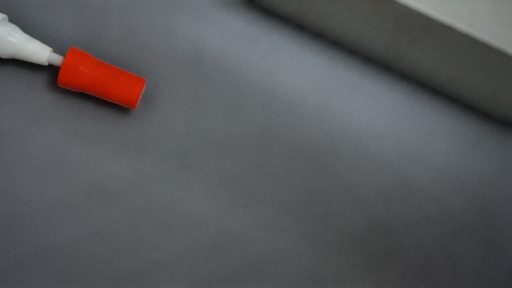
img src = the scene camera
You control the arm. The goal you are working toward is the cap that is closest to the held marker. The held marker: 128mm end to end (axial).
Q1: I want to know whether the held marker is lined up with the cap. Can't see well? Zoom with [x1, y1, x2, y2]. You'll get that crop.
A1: [0, 0, 120, 120]
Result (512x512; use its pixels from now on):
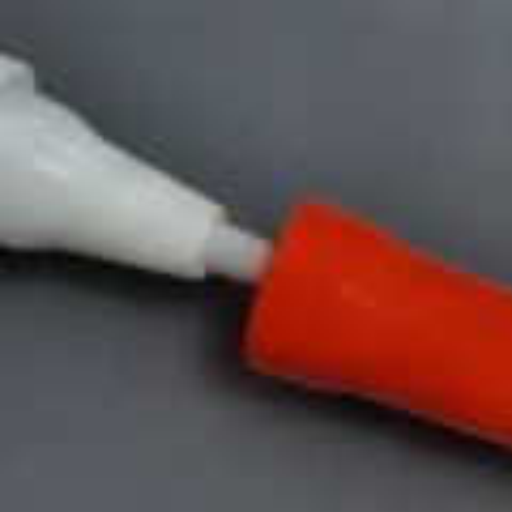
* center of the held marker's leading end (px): (272, 268)
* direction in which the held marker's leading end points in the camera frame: [0.93, 0.36, 0.06]
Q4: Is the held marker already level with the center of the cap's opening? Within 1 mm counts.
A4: yes
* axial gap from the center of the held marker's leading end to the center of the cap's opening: 0.6 mm
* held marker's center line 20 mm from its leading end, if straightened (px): (32, 176)
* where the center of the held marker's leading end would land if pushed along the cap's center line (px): (280, 271)
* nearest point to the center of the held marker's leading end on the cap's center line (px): (272, 279)
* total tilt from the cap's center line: 0°
